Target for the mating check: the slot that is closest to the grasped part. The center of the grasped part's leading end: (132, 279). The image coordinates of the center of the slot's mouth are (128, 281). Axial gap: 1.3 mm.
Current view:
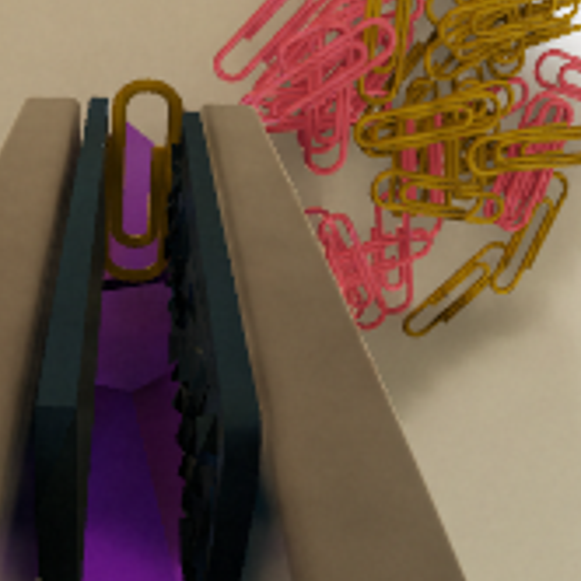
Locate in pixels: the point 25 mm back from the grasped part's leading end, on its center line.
(140, 115)
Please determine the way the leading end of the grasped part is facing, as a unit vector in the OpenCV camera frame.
[-0.05, 0.75, 0.66]
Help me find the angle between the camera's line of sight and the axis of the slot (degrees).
61°
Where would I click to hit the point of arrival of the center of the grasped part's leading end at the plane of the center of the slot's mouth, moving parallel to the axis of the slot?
(134, 288)
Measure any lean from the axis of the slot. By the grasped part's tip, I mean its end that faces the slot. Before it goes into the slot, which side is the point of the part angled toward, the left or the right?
It's angled toward the left.
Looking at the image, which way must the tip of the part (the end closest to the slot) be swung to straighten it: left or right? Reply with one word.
right
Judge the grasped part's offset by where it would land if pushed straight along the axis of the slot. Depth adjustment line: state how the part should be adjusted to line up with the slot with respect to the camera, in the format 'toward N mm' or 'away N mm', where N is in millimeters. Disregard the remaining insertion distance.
away 2.0 mm
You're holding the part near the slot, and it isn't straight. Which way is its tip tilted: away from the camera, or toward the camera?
away
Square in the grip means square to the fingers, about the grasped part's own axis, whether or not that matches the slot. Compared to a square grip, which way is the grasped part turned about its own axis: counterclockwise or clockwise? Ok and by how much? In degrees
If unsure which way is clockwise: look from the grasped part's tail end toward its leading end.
Clockwise, 1°
